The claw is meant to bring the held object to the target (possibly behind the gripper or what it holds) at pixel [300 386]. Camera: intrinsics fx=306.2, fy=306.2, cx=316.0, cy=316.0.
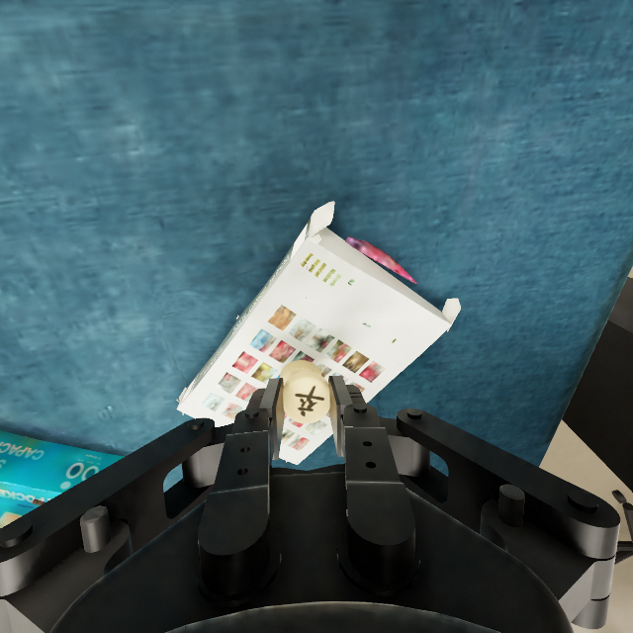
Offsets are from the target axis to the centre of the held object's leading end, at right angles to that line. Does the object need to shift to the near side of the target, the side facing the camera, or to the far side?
far
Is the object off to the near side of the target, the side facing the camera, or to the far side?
near
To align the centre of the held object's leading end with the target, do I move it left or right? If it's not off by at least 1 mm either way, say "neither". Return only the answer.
left
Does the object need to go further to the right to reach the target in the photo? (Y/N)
N
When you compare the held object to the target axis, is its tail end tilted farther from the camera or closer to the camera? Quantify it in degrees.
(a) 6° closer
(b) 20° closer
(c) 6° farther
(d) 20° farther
b
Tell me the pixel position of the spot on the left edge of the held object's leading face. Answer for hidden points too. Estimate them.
(282, 393)
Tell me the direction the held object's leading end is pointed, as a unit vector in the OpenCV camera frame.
[-0.04, -0.13, 0.99]
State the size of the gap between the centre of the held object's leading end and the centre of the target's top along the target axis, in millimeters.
15 mm
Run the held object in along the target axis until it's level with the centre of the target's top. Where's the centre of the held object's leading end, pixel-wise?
(306, 375)
